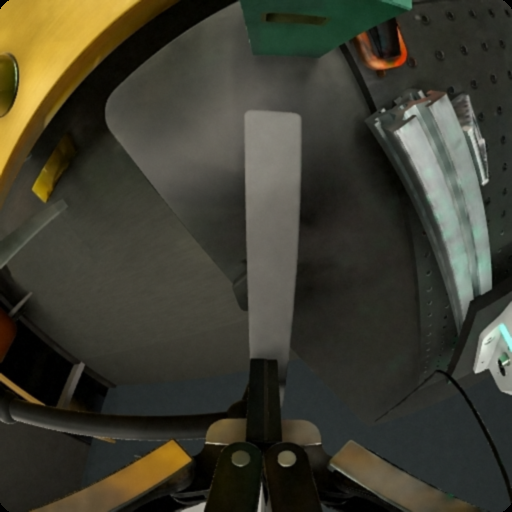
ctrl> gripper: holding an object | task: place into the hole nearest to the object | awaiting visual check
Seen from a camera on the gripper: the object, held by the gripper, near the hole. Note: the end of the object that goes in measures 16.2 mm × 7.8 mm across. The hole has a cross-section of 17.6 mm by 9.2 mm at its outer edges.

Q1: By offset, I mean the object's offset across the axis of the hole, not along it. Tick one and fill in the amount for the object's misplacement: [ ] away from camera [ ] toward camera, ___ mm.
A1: Toward camera, 7.3 mm
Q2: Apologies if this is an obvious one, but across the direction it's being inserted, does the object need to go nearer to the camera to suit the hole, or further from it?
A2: further
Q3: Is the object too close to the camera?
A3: Yes.
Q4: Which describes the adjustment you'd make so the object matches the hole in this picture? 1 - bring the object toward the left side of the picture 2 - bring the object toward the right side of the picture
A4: 2
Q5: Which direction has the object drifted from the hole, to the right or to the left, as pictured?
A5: It has drifted to the left.
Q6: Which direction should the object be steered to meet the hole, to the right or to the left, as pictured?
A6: It should be steered to the right.
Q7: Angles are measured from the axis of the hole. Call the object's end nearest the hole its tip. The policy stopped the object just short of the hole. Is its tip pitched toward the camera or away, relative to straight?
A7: Its tip is pitched away from the camera.
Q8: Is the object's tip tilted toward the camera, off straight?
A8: No.
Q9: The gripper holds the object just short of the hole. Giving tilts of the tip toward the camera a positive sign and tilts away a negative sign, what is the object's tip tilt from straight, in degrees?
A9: -15°
